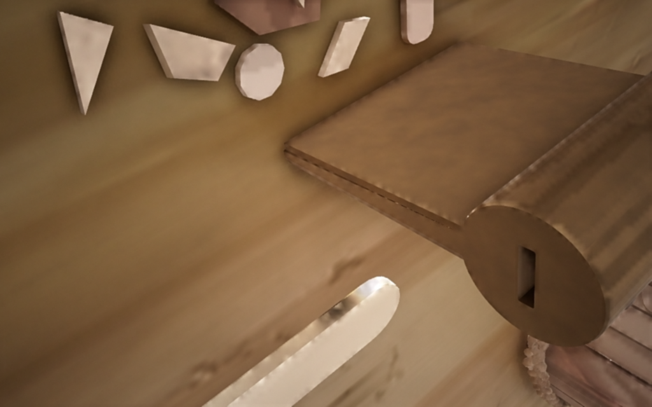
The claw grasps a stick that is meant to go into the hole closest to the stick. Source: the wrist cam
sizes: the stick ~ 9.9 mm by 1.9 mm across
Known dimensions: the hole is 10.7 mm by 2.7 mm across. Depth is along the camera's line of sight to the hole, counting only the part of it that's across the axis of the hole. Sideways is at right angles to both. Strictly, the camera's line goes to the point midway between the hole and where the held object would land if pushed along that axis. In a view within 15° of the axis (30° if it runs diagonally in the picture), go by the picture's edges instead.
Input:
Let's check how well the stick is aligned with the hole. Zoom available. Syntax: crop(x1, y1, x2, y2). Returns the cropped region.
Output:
crop(260, 27, 640, 407)
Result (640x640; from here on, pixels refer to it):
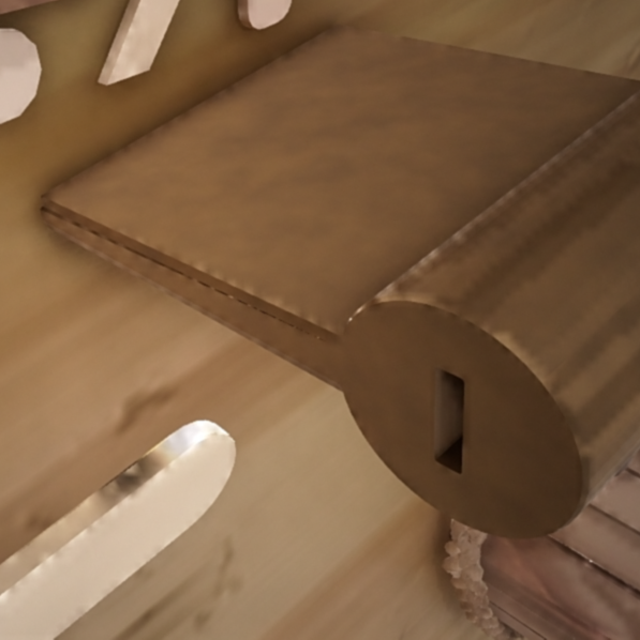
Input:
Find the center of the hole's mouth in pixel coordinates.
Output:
[448, 422]
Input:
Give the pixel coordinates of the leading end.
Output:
[228, 444]
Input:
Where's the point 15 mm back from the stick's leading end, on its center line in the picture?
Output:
[73, 567]
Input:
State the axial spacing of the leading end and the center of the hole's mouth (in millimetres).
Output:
18 mm
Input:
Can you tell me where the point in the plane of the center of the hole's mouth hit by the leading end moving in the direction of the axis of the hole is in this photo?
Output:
[377, 325]
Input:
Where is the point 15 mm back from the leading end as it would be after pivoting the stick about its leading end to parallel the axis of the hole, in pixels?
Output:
[74, 567]
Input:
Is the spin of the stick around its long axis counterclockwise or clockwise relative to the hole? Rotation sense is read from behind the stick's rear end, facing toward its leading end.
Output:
Clockwise
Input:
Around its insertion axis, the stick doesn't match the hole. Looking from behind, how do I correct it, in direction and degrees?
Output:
Counter-clockwise by 10°
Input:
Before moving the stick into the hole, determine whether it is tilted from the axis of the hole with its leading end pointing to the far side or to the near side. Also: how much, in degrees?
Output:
Near side, 1°
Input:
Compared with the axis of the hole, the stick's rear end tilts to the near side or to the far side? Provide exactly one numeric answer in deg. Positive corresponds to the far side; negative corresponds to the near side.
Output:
+1
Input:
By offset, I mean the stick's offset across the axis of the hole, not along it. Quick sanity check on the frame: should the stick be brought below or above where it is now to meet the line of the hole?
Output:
Below
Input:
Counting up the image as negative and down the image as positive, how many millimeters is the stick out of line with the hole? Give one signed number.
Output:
-10 mm
